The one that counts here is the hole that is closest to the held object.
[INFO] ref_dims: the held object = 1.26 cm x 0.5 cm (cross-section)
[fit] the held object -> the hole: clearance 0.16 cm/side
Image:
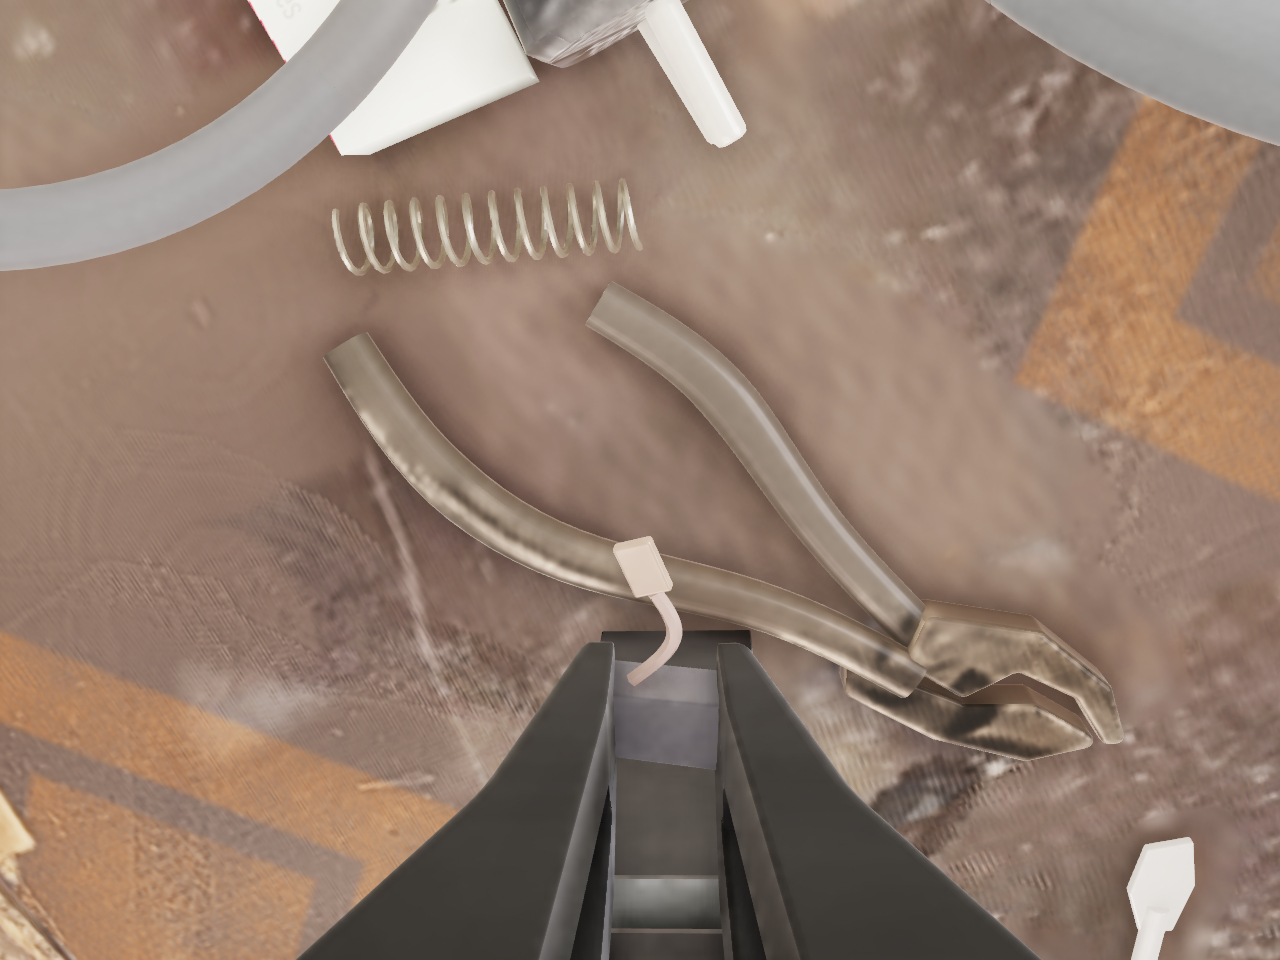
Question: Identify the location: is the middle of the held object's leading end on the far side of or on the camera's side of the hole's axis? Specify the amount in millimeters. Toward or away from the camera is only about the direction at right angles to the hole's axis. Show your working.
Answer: Leading end at (666, 747), hole at (673, 903)
Gap along the axis ≈ 21.0 mm
Pushed straight in, it lands at (671, 905)
Its miss has a component of 1.8 px towards the camera
Scale that way ≈ 6.05 px/mm
Offset = 1.8 / 6.05 = 0.3 mm
So: camera's side, 0.3 mm
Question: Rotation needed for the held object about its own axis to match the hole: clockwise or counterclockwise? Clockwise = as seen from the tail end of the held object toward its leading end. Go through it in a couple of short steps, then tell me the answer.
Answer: Across its leading end, its midline runs from (611, 740) to (722, 753)
Matched to the hole, that would run from (610, 747) to (723, 747)
So it's rolled about 8° clockwise
So: counterclockwise
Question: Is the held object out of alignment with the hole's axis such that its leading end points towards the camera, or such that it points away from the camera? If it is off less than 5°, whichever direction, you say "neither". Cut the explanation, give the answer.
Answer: away
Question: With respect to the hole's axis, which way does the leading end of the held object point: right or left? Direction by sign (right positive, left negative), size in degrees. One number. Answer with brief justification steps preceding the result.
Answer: Leading end at (666, 747)
20 mm back along its center line: (660, 610)
If it were straight, that would be at (661, 578)
The difference has a component of 1.5 px left
At about 9.95 px/mm, that's 1.5 / 9.95 = 0.2 mm
Its tail end leans asin(0.2 / 20) = 1° that way, so its leading end points right
So: 1
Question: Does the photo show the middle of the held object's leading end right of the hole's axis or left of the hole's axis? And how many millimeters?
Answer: left, 0.3 mm
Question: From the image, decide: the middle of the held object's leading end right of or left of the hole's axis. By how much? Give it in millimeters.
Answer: left, 0.3 mm
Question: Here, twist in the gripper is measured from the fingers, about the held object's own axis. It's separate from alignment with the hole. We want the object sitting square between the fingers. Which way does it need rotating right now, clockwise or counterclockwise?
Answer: It needs rotating counterclockwise, by 9°.
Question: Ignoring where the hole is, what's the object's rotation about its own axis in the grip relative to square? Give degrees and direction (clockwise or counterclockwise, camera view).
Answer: 9° clockwise
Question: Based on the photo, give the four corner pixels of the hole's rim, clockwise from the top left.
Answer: (608, 878), (740, 879), (743, 929), (602, 928)
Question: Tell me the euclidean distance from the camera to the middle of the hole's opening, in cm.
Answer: 13.3 cm
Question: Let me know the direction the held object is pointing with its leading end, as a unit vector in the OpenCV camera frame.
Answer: [0.04, 0.81, 0.58]
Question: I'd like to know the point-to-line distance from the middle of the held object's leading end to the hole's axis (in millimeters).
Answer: 0.4 mm
